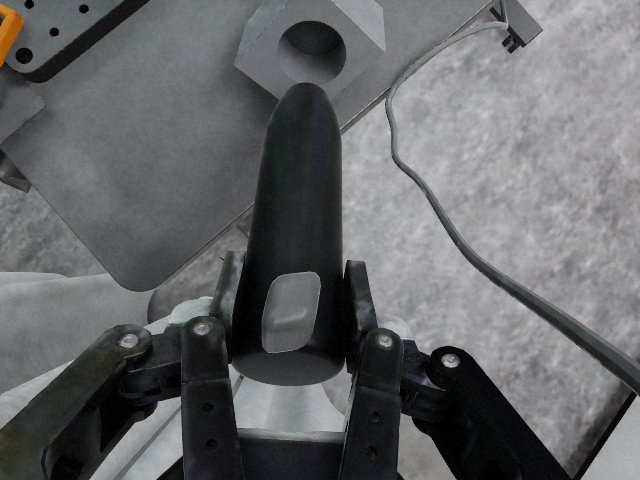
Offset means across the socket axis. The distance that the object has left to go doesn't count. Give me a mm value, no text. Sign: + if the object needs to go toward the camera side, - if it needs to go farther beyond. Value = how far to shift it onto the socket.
10.5
